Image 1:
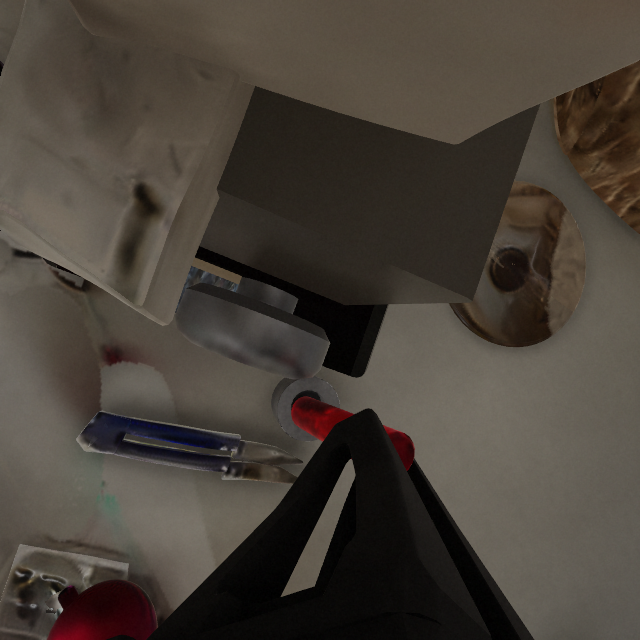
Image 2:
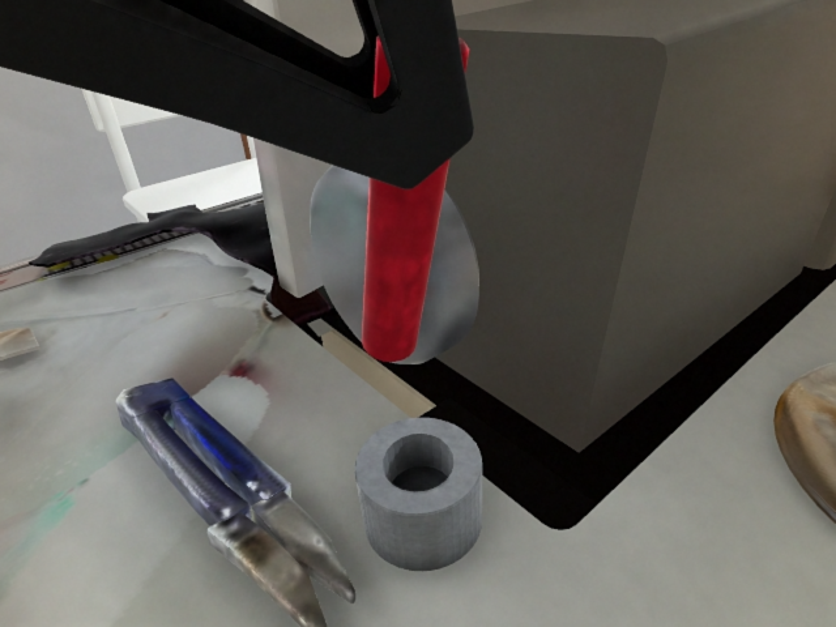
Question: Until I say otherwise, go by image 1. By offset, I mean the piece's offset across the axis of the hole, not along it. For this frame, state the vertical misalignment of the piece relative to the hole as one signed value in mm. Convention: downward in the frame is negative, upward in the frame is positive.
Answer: +4.7 mm
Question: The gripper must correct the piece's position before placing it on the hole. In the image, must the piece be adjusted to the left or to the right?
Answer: To the right
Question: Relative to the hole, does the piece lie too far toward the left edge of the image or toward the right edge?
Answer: It lies too far toward the left edge.
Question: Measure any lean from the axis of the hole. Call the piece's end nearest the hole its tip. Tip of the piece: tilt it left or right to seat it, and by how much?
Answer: Right by 10.8°
